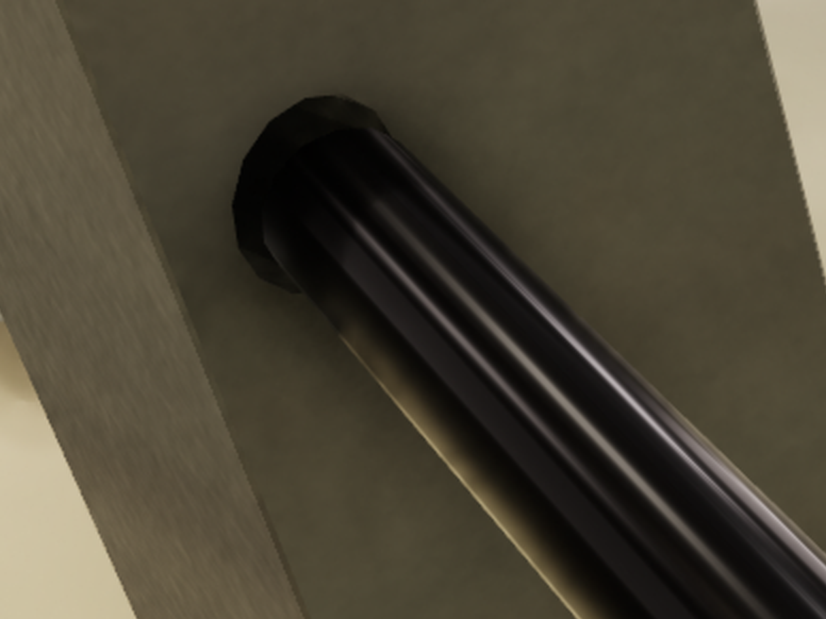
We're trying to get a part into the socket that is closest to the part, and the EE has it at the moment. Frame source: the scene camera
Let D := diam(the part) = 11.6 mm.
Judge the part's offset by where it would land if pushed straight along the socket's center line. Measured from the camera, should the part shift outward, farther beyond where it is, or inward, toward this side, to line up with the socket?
Inward
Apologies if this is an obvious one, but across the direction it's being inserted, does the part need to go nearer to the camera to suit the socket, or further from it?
nearer
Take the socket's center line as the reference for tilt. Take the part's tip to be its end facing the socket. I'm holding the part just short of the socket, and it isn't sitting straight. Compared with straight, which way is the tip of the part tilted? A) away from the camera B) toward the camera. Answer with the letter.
A
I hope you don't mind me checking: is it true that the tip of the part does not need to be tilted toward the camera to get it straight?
No
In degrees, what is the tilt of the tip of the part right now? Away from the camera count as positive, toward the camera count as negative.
+5°
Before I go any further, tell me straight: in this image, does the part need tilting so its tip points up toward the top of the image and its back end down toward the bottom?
No
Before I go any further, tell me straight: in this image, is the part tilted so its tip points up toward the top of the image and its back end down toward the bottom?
Yes
